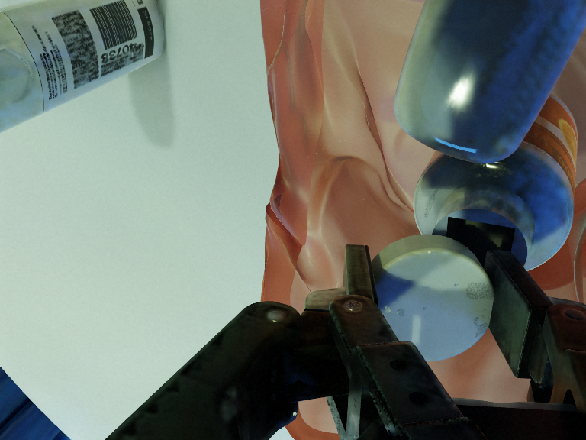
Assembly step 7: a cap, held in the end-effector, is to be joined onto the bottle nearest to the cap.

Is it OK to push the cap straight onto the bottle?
Not yet. Swing the cap's back end 20 deg to the left and 16 deg further from the camera, pivoting on its leading end. Shift the cap 11.8 mm to the right and 7.7 mm nearer to the camera. Then slide it straight on.

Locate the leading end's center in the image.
(422, 290)

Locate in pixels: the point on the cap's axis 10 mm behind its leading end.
(428, 306)

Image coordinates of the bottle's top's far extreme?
(464, 282)

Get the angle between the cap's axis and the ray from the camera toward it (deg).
30

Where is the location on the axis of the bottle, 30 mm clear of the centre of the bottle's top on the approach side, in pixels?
(460, 305)

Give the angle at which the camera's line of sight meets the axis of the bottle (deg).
36

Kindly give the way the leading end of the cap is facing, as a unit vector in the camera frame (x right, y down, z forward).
[0.06, -0.36, 0.93]

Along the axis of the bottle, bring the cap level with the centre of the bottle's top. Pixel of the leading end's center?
(437, 253)

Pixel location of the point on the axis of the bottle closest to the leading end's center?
(465, 286)

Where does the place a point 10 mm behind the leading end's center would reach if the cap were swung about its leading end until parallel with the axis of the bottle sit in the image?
(414, 310)
